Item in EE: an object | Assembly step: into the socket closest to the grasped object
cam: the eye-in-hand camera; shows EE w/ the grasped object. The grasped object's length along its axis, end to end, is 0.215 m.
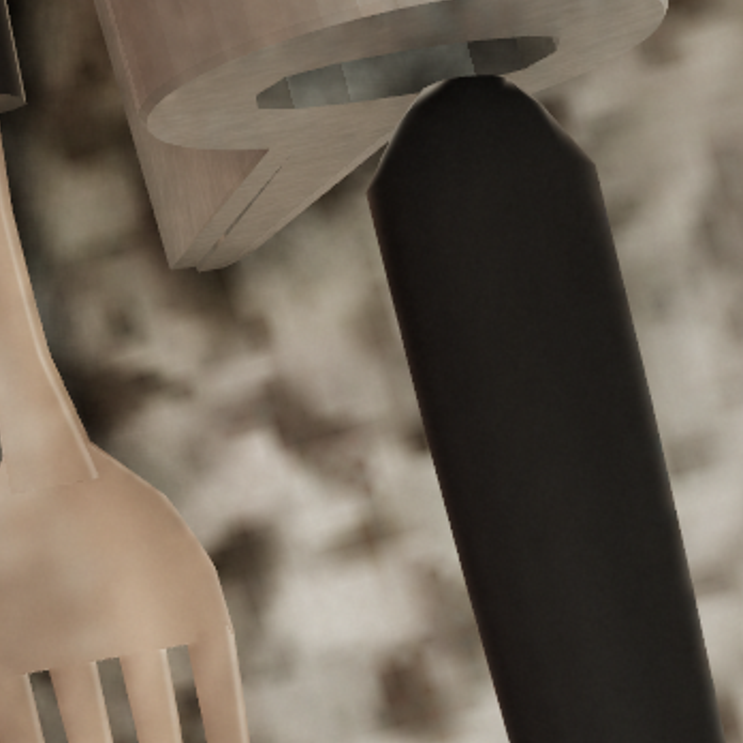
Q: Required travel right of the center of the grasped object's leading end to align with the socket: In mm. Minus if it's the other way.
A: -3.0
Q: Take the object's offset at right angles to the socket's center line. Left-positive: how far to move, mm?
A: 3.0 mm
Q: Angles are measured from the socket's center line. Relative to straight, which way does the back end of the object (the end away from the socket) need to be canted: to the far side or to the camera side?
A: Far side
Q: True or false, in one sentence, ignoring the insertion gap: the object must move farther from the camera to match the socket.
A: False, it must not move farther from the camera.
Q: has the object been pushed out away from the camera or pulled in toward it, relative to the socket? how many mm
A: pushed out away from the camera, 4.3 mm
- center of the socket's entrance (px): [409, 73]
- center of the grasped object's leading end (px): [462, 103]
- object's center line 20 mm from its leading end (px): [529, 374]
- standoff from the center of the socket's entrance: 1.8 mm
